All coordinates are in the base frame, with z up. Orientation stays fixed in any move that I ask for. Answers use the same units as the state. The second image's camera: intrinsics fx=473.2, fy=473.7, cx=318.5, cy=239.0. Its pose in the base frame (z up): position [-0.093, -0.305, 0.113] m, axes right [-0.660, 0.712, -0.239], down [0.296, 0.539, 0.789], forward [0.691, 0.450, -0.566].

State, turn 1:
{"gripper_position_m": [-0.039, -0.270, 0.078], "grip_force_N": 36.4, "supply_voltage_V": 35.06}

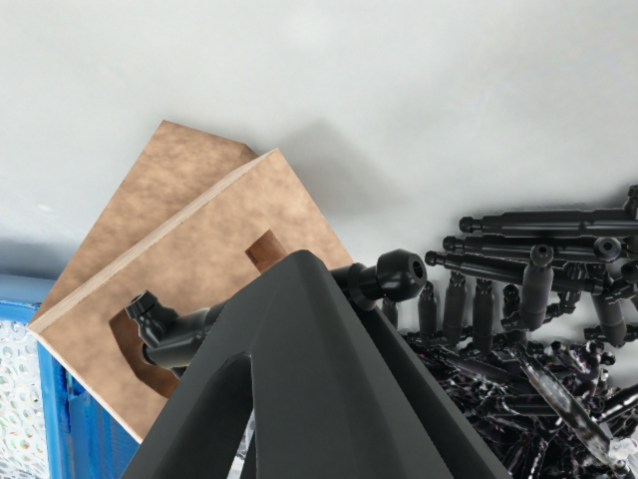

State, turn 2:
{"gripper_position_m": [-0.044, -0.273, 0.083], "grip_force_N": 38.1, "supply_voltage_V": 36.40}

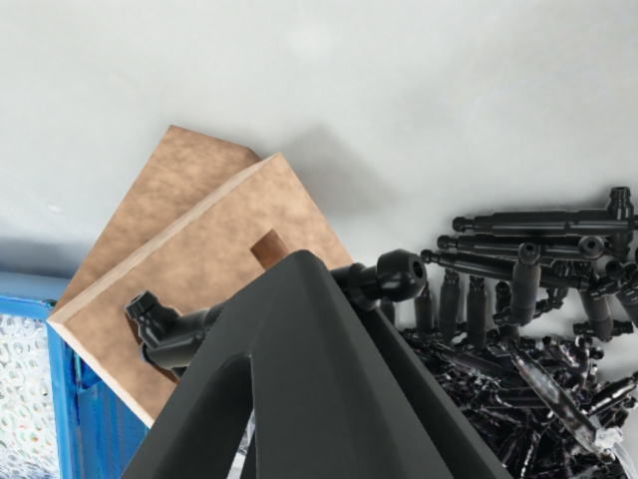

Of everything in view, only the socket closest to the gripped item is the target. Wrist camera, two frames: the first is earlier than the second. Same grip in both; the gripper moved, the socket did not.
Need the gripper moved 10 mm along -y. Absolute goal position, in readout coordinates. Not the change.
[-0.044, -0.283, 0.083]
